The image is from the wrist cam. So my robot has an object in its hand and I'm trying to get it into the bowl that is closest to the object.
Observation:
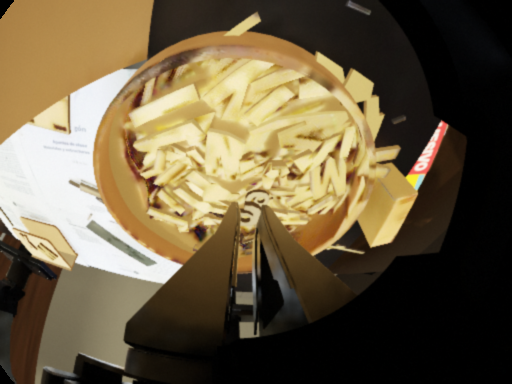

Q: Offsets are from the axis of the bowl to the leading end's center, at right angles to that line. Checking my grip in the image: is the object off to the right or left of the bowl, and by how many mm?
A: Right, 8.3 mm
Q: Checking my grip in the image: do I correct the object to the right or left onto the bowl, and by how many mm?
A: Left, 8.3 mm
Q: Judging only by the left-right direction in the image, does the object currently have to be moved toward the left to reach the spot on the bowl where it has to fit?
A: Yes
